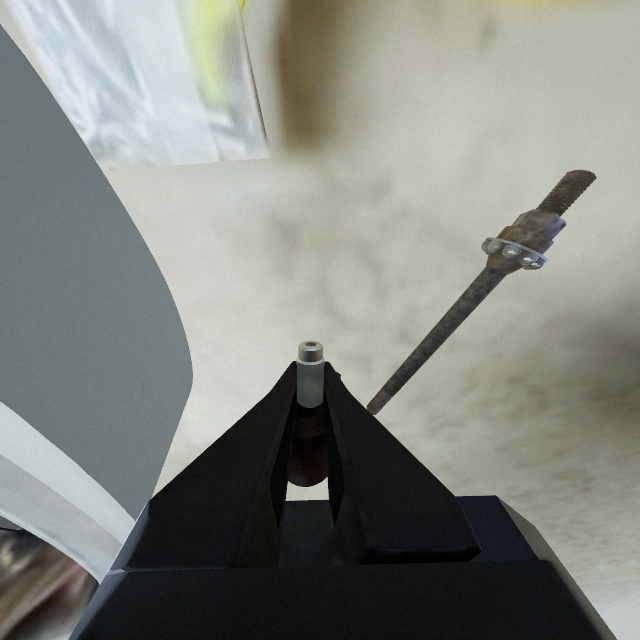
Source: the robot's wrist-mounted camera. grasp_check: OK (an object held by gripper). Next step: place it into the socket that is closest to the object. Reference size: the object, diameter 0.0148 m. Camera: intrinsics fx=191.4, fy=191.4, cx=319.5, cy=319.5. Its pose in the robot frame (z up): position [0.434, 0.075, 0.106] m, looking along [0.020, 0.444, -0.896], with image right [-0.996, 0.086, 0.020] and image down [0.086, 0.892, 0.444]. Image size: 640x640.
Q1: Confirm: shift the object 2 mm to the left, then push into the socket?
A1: No. Tilt the object's tail end 12.8° toward the viewer, pivoting on its leading end. Then make that move, and push it straight in.

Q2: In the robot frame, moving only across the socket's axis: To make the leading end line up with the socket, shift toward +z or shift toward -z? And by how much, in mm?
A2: 0 mm

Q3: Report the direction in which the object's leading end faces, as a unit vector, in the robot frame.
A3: [0.11, 0.97, 0.22]

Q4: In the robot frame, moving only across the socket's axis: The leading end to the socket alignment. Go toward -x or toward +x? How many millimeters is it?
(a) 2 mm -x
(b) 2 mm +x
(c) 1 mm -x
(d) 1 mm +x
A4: b

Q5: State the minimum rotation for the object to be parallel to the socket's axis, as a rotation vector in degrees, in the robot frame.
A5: [-13, 2, 0]

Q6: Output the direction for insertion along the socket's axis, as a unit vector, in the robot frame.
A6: [0.12, 0.99, 0.00]
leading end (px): (310,401)
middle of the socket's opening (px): (307,403)
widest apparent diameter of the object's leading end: 25 px
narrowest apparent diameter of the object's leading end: 16 px
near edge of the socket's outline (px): (306,417)
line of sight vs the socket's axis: 40.0°
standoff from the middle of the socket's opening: 2 mm
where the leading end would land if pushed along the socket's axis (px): (310,404)
